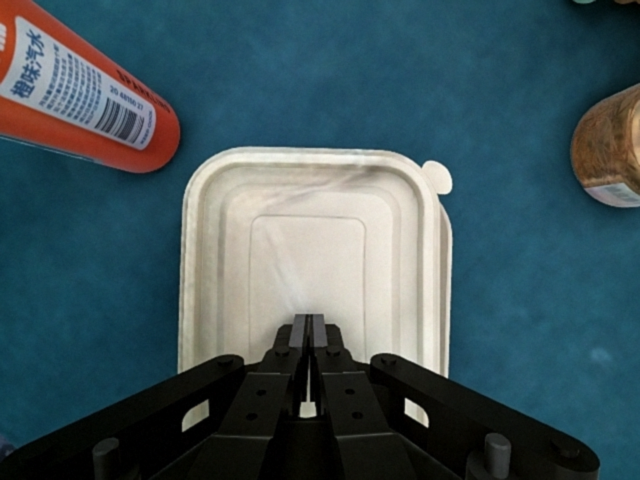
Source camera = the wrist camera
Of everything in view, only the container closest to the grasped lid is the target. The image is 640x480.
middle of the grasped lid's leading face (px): (314, 329)
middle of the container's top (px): (327, 347)
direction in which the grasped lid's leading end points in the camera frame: [-0.03, 0.02, 1.00]
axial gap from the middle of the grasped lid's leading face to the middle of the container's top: 1.1 cm
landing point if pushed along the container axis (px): (314, 323)
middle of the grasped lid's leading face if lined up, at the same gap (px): (328, 355)

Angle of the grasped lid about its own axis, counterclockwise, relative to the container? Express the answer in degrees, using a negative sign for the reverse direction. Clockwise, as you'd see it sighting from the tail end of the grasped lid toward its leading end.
-1

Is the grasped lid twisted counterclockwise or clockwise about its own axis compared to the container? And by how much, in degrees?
1° clockwise

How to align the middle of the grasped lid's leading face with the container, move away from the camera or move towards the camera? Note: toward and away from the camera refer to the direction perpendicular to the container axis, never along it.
away

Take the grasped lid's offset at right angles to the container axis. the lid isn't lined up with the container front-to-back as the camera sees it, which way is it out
forward, toward the camera

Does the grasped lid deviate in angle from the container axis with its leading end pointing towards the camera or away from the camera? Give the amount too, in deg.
3° away

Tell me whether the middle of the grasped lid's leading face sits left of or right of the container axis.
left
